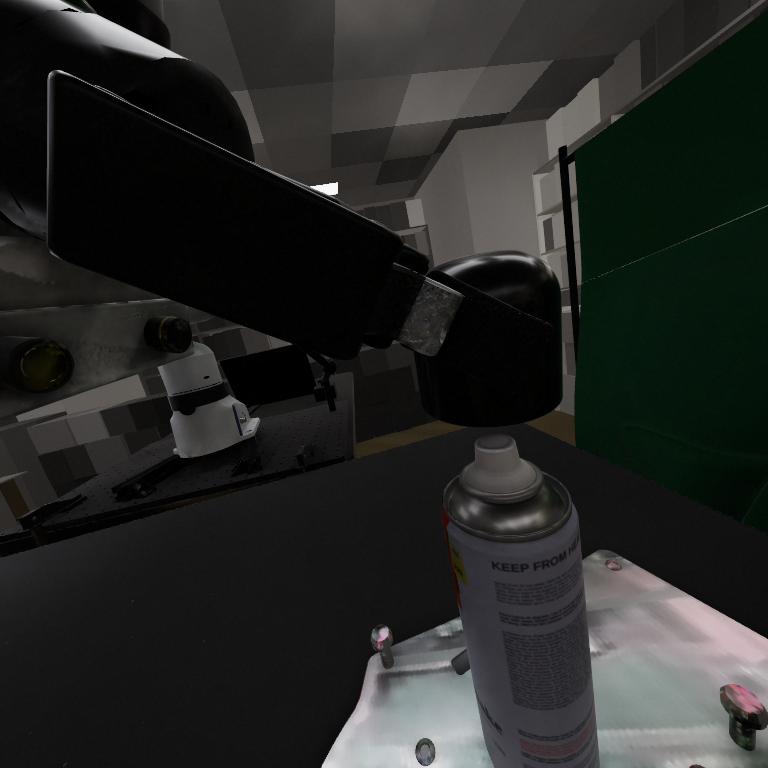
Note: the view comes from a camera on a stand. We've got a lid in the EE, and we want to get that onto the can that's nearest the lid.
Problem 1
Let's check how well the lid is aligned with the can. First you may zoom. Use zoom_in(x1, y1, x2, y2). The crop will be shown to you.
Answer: zoom_in(380, 250, 620, 490)
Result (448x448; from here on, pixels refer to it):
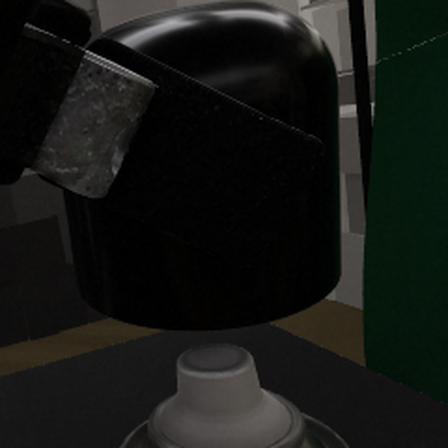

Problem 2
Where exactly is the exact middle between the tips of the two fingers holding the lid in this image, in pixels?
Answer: (249, 179)

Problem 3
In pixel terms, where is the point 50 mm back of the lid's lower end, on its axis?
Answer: (178, 25)

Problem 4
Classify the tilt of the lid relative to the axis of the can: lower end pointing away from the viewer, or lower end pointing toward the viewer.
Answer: Away

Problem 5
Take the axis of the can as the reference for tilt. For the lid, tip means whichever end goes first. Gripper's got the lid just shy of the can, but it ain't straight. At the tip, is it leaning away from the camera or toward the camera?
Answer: Away

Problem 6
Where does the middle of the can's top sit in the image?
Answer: (213, 357)

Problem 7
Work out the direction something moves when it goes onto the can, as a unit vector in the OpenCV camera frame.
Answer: [0.21, 0.96, 0.20]

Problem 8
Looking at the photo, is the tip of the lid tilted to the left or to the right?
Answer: To the left.

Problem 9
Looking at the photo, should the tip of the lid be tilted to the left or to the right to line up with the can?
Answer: To the right.

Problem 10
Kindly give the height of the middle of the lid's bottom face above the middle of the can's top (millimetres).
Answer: 18 mm

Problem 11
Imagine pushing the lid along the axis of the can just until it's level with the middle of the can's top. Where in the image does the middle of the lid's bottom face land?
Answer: (210, 346)

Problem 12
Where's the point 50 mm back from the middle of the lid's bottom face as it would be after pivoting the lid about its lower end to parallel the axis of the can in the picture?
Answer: (164, 29)

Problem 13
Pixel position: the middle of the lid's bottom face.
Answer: (199, 268)

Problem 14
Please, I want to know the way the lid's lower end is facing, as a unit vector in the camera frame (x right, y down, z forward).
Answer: [0.19, 0.92, 0.35]

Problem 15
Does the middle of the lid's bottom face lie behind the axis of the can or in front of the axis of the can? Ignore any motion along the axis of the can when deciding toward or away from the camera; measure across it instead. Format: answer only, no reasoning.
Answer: Behind

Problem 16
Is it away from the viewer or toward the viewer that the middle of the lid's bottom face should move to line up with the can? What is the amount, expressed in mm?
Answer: Toward, 6 mm

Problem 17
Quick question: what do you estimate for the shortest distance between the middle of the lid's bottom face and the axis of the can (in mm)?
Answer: 6 mm
